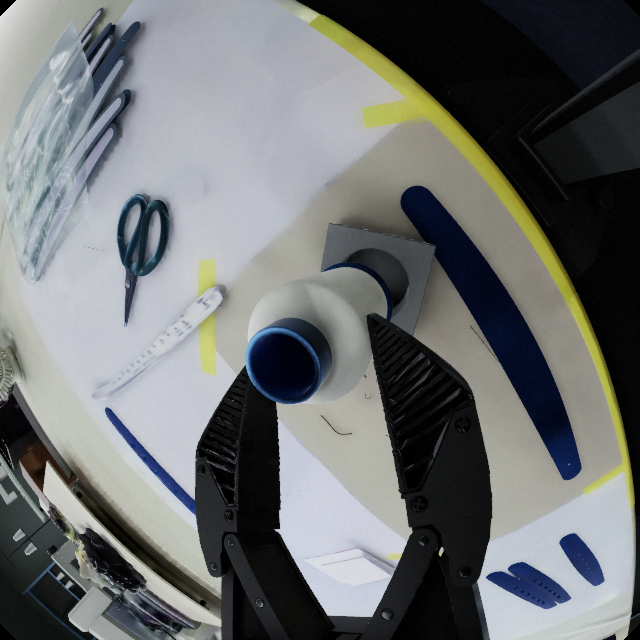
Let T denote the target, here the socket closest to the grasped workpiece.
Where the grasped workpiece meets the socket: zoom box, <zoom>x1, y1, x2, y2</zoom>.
<zoom>190, 170, 440, 420</zoom>
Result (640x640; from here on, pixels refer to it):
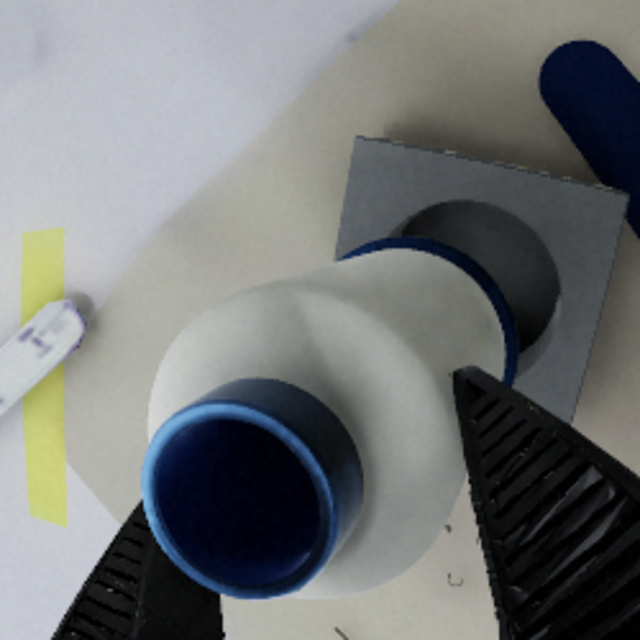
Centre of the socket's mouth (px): (463, 298)
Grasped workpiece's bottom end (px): (408, 346)
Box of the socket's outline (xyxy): [368, 200, 560, 391]
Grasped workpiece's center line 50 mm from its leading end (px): (357, 393)
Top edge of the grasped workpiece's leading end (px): (412, 235)
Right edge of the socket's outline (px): (561, 304)
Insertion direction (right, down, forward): [0.26, -0.28, 0.92]
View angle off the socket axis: 12 degrees
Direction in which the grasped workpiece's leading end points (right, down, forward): [0.30, -0.23, 0.93]
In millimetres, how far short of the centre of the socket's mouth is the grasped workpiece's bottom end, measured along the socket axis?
Unclear when looking along the axis: about 19 to 44 mm. A look from the side would help.
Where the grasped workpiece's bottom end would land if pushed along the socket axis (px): (427, 319)
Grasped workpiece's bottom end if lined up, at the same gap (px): (450, 321)
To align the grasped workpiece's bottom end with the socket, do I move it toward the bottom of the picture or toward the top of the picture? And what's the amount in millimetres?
Up, 7.3 mm
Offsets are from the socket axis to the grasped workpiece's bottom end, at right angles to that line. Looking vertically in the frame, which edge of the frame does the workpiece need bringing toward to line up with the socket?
The top edge
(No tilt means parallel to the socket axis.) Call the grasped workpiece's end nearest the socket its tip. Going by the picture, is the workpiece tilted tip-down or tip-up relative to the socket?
tip-down
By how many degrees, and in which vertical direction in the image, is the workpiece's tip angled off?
3° down
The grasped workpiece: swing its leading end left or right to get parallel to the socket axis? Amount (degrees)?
Left, 2 degrees
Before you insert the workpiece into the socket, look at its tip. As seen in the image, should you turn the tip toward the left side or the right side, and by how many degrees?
The left side, 2 degrees
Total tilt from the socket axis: 3 degrees
